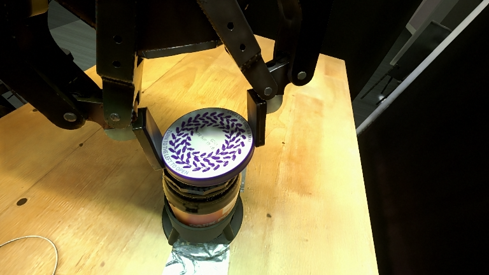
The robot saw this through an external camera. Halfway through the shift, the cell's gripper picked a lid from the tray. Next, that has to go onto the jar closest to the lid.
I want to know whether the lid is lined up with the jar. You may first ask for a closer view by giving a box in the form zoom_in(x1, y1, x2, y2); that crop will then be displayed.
zoom_in(120, 60, 290, 230)
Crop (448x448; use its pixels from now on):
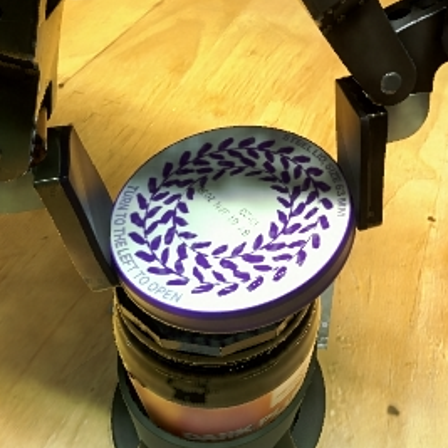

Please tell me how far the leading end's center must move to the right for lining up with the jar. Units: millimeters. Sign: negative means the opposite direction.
-5.4

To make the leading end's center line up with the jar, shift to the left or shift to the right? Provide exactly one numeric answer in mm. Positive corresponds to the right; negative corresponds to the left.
-5.4

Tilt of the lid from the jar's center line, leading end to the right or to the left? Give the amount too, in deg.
right, 9 degrees

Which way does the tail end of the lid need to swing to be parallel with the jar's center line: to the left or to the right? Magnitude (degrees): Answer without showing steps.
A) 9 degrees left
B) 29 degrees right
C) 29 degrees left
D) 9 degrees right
D

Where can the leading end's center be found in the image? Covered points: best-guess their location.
(236, 222)

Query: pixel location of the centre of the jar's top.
(218, 250)

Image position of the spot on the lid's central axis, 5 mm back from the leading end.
(233, 211)

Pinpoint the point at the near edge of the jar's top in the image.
(219, 347)

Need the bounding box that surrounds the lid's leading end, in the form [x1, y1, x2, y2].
[113, 141, 355, 334]

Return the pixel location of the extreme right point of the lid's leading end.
(354, 206)

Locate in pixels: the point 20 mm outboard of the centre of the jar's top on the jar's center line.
(216, 209)

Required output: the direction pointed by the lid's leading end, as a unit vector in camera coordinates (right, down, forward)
[0.02, 0.64, 0.77]
